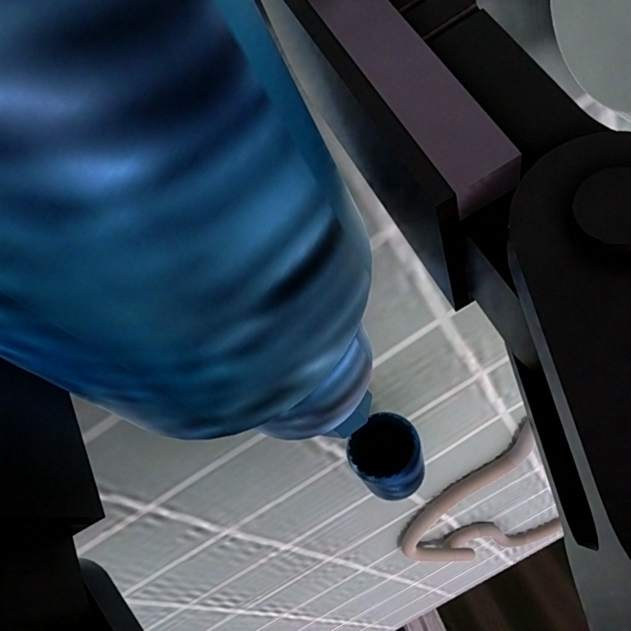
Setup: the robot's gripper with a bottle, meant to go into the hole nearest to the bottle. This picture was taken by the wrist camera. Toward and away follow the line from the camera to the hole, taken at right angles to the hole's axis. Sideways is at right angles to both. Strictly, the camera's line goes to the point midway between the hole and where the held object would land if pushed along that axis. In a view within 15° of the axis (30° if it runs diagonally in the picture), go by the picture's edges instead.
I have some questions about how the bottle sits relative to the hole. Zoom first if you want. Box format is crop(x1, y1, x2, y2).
crop(150, 250, 530, 630)
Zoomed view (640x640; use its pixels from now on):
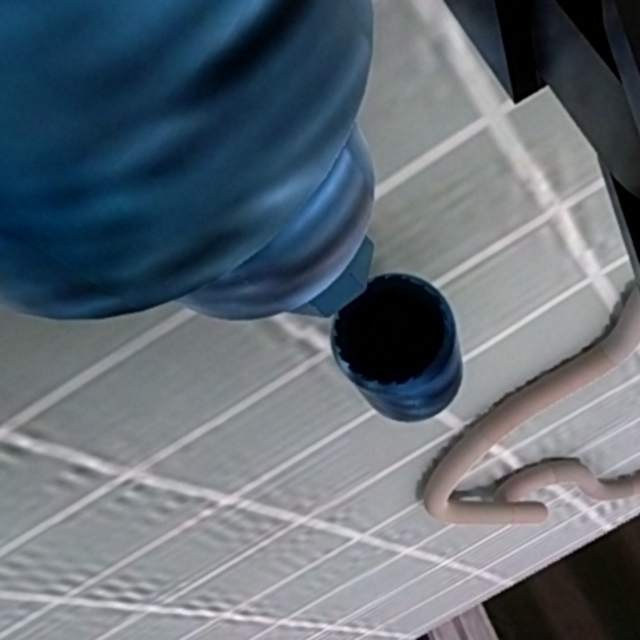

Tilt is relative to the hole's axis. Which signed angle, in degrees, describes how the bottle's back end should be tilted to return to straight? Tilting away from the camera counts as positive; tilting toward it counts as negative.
+4°

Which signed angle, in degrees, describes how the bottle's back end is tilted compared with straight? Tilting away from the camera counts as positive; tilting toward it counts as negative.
-4°

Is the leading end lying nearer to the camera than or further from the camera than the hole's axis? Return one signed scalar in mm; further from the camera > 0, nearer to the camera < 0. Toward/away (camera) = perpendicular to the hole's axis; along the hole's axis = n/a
-1.1

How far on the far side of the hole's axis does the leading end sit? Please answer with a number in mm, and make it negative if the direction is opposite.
-1.1

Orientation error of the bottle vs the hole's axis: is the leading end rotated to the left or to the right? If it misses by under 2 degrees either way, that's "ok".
right

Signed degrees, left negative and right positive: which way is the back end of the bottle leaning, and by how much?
-6°
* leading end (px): (317, 261)
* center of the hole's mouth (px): (390, 328)
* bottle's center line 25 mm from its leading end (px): (243, 185)
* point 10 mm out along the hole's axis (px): (377, 302)
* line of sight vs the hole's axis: 23 degrees
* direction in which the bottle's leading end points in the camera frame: [0.33, 0.44, 0.84]
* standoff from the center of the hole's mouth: 30.8 mm
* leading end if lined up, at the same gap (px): (346, 237)
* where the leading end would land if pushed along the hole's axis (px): (366, 348)
